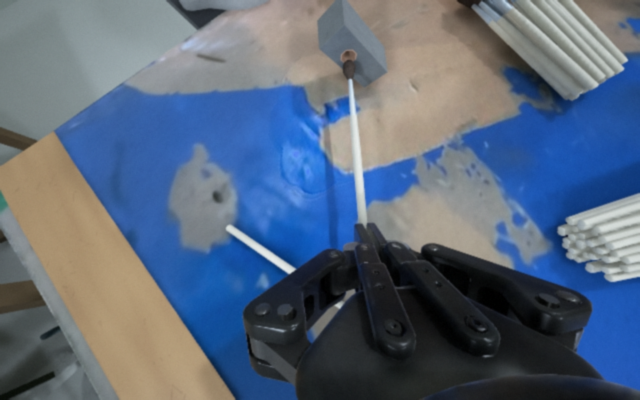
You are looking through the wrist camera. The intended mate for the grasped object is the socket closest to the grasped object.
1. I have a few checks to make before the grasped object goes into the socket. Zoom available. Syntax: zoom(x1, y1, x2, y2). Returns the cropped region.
zoom(300, 10, 400, 110)
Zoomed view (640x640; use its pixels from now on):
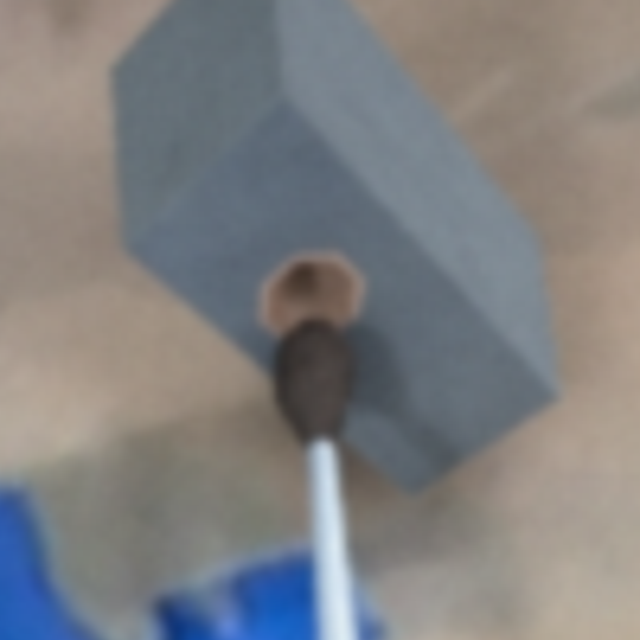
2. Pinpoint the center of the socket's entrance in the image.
[310, 299]
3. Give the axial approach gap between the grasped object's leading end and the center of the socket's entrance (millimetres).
2 mm
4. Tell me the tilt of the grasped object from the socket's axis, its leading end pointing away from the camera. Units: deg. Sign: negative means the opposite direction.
-0.1
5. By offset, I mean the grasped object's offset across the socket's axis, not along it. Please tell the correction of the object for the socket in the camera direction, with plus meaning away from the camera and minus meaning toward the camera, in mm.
-4 mm
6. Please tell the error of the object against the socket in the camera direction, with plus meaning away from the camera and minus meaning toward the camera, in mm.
+4 mm
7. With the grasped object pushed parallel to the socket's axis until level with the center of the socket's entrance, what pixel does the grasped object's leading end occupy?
[309, 321]
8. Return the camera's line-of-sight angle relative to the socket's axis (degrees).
44.2 deg
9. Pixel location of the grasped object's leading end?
[310, 334]
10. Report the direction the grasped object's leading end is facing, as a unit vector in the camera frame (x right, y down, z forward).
[-0.05, -0.98, 0.21]
